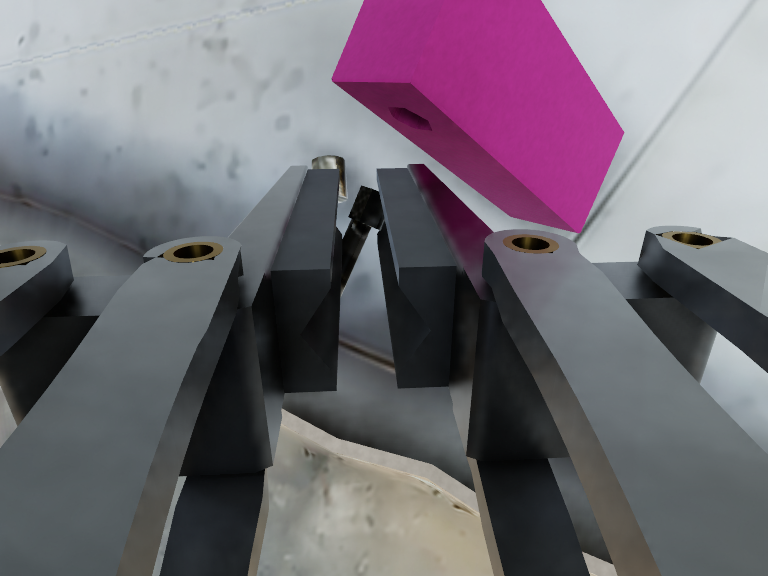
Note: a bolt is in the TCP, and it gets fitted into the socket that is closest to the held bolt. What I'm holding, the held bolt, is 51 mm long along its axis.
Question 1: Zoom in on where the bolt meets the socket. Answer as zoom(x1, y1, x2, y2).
zoom(280, 30, 560, 310)
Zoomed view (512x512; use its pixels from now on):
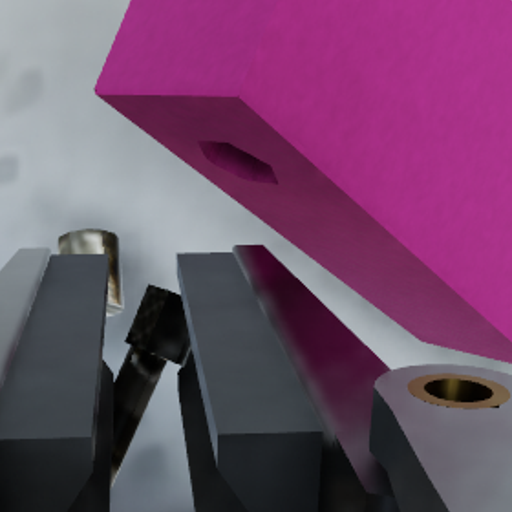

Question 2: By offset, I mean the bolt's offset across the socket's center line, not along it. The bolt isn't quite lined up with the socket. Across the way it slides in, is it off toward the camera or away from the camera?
toward

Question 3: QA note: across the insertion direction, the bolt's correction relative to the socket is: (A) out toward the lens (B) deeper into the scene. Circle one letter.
B
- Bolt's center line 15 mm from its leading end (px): (135, 398)
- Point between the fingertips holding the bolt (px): (144, 328)
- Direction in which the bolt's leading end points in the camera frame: [0.40, -0.91, -0.08]
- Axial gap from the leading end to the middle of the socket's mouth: 20.3 mm
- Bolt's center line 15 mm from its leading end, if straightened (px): (136, 398)
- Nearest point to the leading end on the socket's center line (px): (180, 299)
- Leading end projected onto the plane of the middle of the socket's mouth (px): (237, 157)
